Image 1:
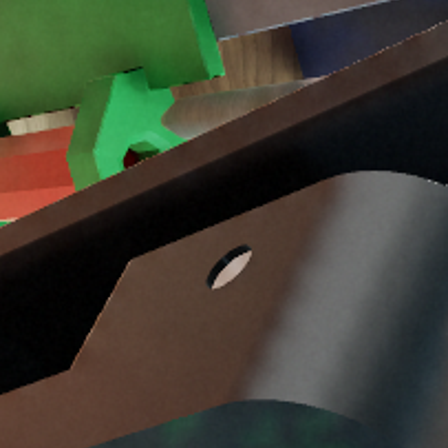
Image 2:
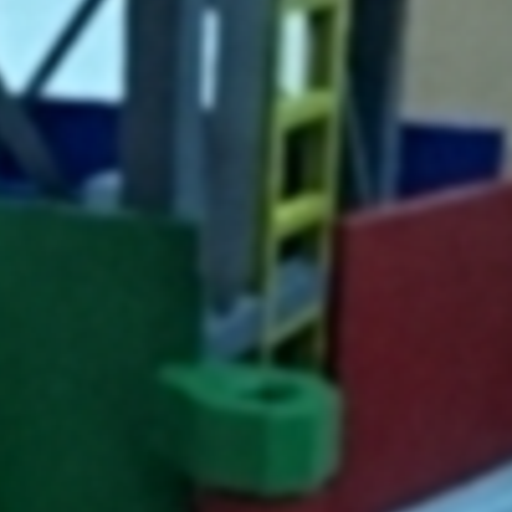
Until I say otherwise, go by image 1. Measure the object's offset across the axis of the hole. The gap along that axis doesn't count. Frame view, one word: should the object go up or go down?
down
